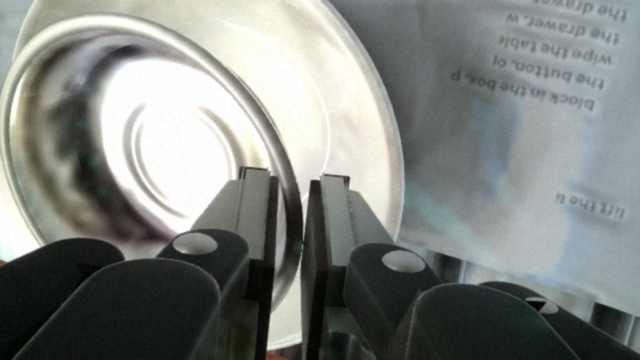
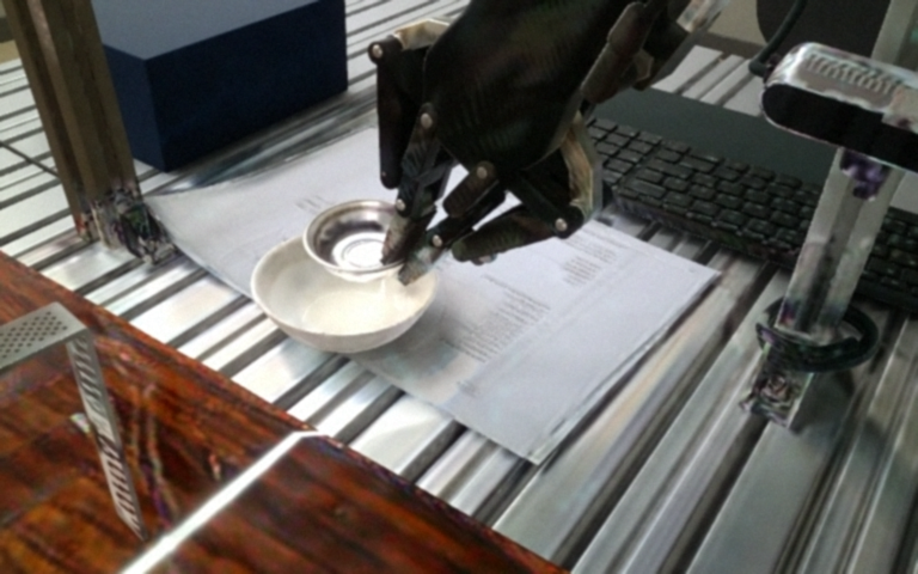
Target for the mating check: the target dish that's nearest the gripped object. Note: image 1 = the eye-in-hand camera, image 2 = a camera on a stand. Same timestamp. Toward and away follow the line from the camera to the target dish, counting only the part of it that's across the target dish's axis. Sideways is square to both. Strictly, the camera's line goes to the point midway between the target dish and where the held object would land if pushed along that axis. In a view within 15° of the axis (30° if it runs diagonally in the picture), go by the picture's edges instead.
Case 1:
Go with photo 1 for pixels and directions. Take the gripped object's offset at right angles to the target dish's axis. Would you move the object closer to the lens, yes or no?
No

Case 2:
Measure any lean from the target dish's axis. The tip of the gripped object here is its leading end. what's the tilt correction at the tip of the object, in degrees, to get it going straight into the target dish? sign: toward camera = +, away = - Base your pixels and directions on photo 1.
-3°

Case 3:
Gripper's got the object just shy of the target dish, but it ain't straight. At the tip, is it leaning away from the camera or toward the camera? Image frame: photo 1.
Toward

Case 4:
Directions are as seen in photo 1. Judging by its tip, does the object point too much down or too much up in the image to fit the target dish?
up
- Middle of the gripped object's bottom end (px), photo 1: [184, 159]
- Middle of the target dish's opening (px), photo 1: [184, 160]
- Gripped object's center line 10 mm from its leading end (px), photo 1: [155, 180]
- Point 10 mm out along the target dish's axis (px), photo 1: [158, 175]
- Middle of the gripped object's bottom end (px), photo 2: [367, 255]
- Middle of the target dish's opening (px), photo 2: [345, 277]
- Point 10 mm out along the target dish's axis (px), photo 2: [344, 262]
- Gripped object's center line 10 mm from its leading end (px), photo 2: [365, 241]
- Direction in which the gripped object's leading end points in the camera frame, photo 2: [0.00, 0.76, 0.65]
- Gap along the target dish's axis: 0.0143 m
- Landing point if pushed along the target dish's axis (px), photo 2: [367, 277]
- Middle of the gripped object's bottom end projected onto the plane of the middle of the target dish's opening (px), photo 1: [222, 137]
